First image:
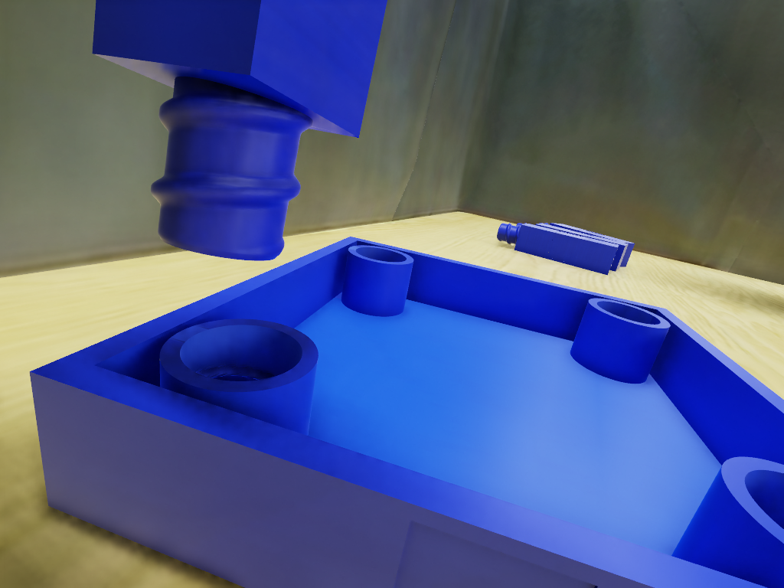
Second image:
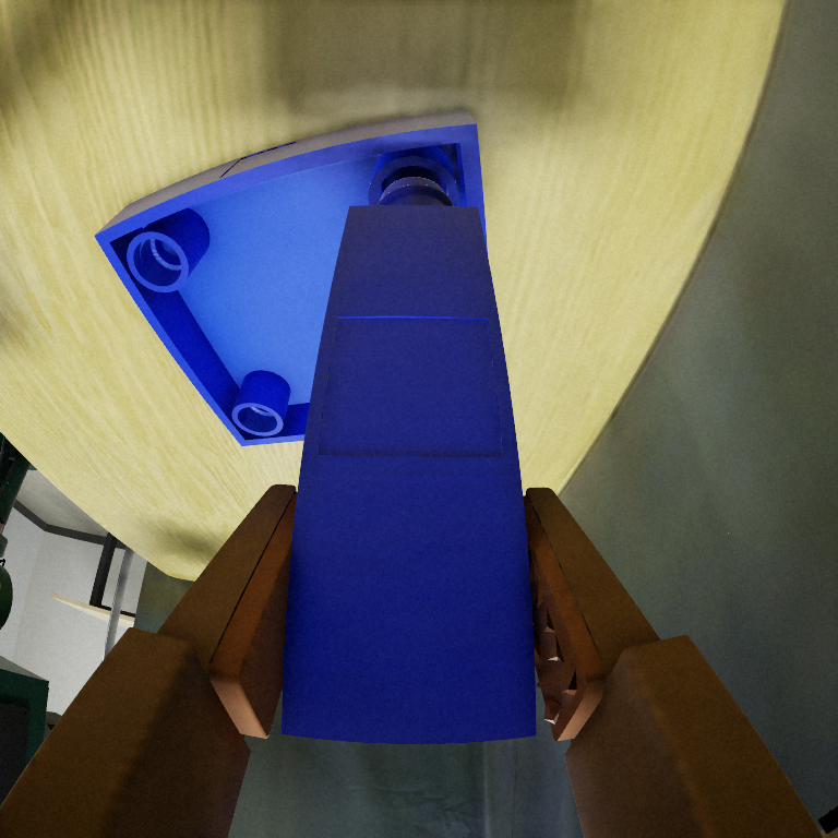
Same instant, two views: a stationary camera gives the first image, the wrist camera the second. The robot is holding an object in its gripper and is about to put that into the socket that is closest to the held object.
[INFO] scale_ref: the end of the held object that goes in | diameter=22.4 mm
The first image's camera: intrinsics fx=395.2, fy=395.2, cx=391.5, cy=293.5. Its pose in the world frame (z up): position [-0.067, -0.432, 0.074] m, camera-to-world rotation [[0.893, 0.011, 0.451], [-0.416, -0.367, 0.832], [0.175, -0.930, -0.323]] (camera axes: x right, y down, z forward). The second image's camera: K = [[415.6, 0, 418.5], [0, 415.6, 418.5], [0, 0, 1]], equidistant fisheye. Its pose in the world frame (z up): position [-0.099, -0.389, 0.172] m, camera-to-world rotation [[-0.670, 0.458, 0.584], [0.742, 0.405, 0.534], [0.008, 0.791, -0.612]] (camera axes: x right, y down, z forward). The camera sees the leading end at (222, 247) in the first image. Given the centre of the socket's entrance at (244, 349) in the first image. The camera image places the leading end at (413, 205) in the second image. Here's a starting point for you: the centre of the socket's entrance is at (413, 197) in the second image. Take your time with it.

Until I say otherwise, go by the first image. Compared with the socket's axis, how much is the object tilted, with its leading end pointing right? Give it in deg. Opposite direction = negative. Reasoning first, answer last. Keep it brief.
Leading end at (222, 247)
30 mm back along its center line: (249, 69)
If it were straight, that would be at (229, 60)
The difference has a component of 19.8 px right
At about 6.87 px/mm, that's 19.8 / 6.87 = 2.9 mm
Its back end leans asin(2.9 / 30) = 6° that way, so its leading end points left
Answer: -6
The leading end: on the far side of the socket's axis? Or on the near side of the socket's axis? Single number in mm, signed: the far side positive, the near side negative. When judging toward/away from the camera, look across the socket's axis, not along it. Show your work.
The first image: leading end at (222, 247), socket at (244, 349)
The second image: leading end at (413, 205), socket at (413, 197)
Let g be the gap along the axis, d the offset away from the first image's camera, and s the offset to the right in the first image
s ≈ -4.9 mm
In the first image it looks 18.3 mm out along the axis: 0.88 g + 0.48 d + 0.01 s = 18.3
In the second image it looks 0.1 mm across the axis (right is positive): 0.69 d - 0.73 s = 0.1
Solving: g = 23.6 mm, d = -5.0 mm
Answer: -5.0
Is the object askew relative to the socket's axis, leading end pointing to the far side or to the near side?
Near side
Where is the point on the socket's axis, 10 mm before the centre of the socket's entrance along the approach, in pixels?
(247, 306)
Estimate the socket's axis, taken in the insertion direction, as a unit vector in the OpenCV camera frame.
[-0.17, 0.93, 0.32]
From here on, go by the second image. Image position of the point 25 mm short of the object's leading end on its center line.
(412, 254)
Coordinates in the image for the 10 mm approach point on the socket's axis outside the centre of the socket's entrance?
(413, 208)
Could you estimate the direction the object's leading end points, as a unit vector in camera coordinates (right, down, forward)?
[0.00, -0.87, 0.50]
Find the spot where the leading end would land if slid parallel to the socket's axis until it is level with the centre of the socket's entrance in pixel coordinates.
(413, 179)
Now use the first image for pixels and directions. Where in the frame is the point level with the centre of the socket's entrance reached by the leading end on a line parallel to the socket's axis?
(218, 362)
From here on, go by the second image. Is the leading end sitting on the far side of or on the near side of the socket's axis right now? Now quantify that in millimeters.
7.0 mm to the near side
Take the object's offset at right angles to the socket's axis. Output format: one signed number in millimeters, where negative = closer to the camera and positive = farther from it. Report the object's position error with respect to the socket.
-7.0
